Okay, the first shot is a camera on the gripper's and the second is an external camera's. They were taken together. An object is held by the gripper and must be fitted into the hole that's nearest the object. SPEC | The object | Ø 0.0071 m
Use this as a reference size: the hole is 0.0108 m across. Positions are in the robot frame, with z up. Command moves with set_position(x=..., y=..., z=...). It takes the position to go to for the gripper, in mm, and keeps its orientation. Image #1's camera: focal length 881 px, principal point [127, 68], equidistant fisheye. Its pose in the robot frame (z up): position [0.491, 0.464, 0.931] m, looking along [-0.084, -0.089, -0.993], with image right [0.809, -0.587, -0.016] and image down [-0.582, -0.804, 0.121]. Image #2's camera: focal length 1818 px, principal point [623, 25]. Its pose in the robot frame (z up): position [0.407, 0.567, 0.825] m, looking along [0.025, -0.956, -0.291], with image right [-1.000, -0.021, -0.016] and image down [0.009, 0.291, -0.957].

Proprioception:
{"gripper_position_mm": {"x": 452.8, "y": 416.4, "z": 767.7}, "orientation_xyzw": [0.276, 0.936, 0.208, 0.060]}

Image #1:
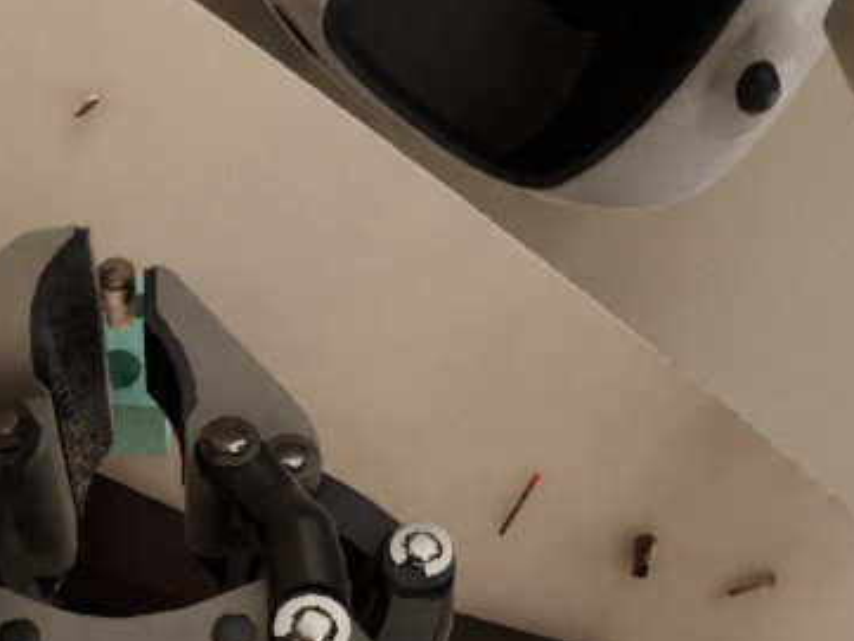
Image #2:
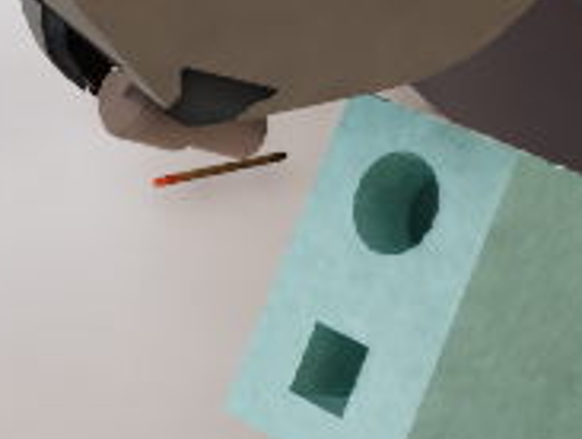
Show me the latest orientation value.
[0.276, 0.936, 0.208, 0.060]
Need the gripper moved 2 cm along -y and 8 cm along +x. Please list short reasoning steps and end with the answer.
Now at {"x": 452.8, "y": 416.4, "z": 767.7}
Move by {"x": 80.0, "y": -20.0, "z": 0.0}
x: 452.8 + 80.0 = 532.8
y: 416.4 - 20.0 = 396.4
z: 767.7 + 0.0 = 767.7
So: set_position(x=532.8, y=396.4, z=767.7)
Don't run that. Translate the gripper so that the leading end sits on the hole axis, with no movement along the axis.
set_position(x=451.7, y=418.7, z=765.4)
